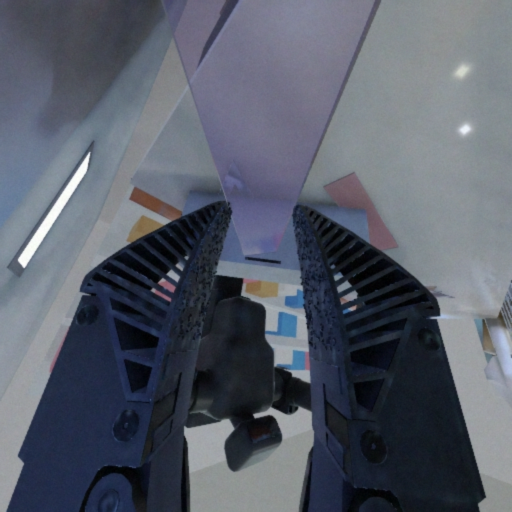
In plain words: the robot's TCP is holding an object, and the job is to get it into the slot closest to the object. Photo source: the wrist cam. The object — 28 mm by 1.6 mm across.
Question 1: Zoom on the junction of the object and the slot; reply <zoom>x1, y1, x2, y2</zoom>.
<zoom>180, 150, 330, 300</zoom>
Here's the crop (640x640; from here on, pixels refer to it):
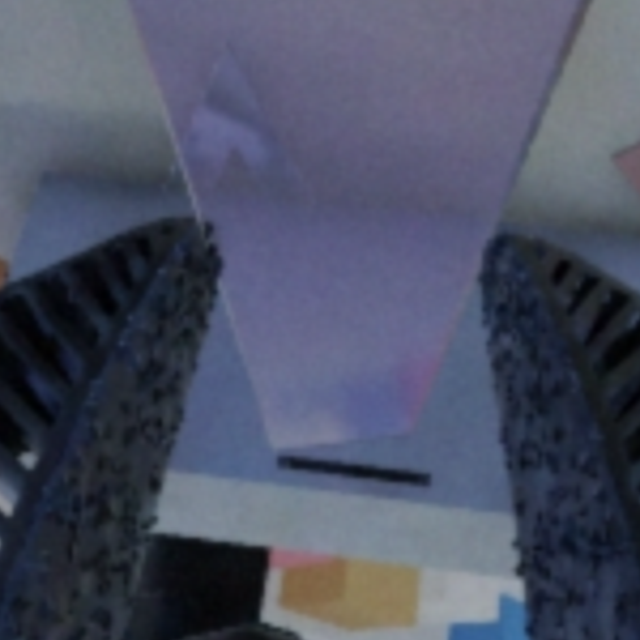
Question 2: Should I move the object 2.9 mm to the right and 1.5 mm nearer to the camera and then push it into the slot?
No. Swing the object's rear end 11° further from the camera, pivoting on its leading end. Twist it 15° clockwise, as seen from its rear end. Then make that move, and push it straight in.
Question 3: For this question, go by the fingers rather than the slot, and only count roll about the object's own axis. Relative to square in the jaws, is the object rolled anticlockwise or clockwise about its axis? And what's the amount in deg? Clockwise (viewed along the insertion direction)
anticlockwise, 11°
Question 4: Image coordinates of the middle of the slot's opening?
[353, 470]
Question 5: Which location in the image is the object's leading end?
[341, 441]
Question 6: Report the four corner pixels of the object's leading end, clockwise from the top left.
[273, 446], [408, 430], [409, 437], [274, 453]
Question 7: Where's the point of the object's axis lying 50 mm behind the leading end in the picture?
[345, 367]
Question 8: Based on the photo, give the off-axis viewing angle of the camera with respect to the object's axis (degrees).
13°
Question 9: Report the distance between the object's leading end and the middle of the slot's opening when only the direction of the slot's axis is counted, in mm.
11.4 mm
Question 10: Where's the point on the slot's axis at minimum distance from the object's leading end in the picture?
[355, 449]
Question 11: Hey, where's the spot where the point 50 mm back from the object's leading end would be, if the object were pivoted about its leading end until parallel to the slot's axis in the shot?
[349, 306]
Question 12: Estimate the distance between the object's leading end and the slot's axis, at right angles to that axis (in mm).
3.3 mm
